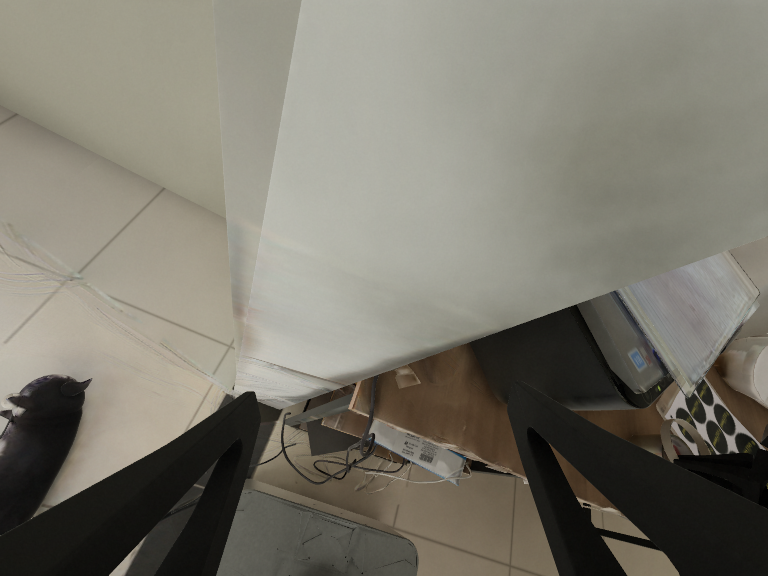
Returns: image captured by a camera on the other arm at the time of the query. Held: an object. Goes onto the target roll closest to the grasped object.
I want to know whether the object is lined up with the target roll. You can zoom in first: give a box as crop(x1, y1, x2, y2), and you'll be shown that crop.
crop(568, 360, 768, 560)
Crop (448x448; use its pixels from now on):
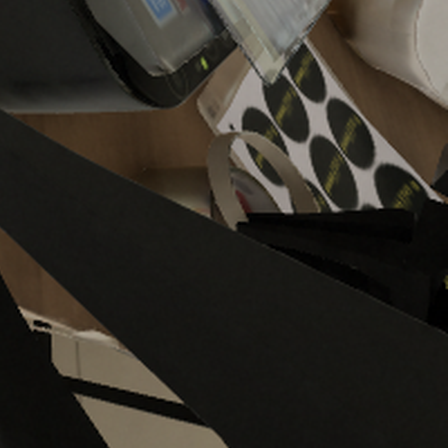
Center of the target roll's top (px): (257, 239)
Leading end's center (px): (256, 200)
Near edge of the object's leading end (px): (214, 197)
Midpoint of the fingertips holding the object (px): (239, 227)
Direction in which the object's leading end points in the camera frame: [-0.36, 0.45, 0.82]
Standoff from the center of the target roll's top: 5 mm
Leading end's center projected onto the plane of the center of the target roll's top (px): (247, 199)
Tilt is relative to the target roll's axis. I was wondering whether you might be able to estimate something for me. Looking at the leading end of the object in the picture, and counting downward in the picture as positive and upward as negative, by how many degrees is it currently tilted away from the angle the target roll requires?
+4°
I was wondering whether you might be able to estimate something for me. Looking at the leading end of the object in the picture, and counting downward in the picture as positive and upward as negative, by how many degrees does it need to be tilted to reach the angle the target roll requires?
-4°
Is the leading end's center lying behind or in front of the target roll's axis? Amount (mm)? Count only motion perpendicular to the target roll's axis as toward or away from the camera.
Unclear from this view: probably between 1 mm in front and 11 mm behind. I'd look again from closer, or from another side.
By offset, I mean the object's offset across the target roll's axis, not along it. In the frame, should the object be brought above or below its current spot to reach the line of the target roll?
Below
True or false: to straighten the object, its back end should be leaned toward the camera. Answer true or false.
false
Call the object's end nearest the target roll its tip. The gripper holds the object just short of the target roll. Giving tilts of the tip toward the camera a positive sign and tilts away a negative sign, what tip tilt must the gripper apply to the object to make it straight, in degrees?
+3°
